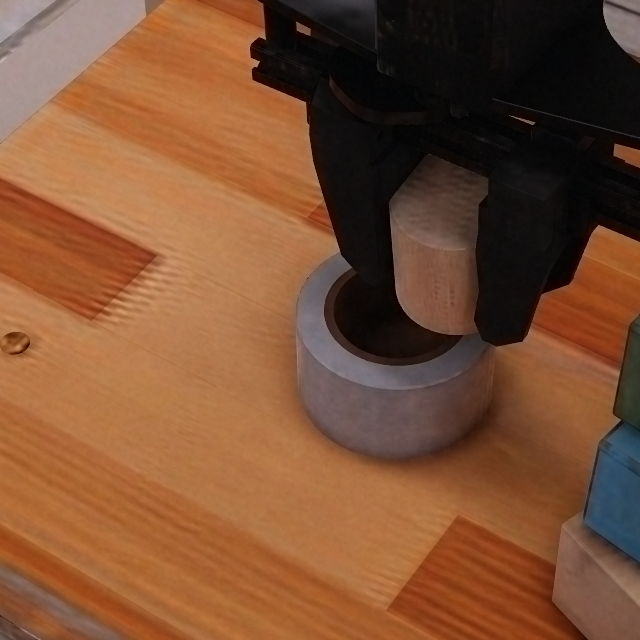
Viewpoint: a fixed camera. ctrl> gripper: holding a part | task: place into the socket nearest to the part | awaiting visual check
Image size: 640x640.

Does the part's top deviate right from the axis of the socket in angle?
No
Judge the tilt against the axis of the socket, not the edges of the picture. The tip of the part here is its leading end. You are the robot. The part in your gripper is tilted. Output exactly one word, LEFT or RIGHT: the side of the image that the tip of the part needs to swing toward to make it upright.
LEFT
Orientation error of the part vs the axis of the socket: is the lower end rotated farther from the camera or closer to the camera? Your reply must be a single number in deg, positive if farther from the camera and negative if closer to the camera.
+6
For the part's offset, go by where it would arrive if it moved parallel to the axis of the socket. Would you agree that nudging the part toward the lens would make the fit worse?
Yes
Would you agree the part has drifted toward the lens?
Yes
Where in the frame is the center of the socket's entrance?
[396, 309]
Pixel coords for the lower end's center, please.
[458, 286]
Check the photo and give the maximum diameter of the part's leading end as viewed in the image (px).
125 px
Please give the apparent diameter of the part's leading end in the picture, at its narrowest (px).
99 px
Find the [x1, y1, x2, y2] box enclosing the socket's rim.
[333, 263, 460, 358]
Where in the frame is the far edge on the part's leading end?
[459, 237]
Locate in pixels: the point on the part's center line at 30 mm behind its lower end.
[454, 201]
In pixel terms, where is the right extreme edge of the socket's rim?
[460, 312]
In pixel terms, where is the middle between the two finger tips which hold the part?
[454, 279]
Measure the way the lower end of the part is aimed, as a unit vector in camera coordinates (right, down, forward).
[0.08, 0.59, 0.80]
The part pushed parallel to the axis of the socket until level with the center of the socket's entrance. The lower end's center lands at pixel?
[455, 336]
